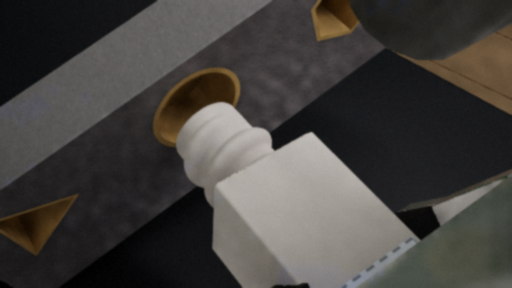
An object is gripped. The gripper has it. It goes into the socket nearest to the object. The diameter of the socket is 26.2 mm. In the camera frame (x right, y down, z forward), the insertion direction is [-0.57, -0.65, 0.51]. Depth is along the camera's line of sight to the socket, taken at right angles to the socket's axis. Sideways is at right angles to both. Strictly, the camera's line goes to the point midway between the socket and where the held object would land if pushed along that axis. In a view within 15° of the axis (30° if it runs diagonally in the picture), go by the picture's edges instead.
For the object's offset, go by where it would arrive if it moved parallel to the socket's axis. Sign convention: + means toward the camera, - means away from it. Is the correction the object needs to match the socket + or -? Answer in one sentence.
The correction is -.
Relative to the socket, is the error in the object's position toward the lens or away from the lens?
Toward the lens
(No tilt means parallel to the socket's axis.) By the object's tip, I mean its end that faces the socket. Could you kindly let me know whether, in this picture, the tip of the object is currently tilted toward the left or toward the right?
The tip is tilted toward the left.
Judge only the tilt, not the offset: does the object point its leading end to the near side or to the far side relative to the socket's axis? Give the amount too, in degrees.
2° to the near side
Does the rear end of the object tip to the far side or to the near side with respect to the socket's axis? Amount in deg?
2° to the far side
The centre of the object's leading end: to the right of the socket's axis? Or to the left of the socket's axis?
Left
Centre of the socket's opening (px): (198, 108)
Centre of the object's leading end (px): (205, 129)
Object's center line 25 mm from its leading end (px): (259, 190)
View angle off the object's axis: 58°
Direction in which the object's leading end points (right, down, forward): [-0.60, -0.65, 0.47]
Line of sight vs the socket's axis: 54°
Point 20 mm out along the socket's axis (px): (235, 154)
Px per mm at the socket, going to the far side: 2.0
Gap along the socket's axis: 9.4 mm
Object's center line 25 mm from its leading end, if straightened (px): (256, 191)
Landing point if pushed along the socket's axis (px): (188, 108)
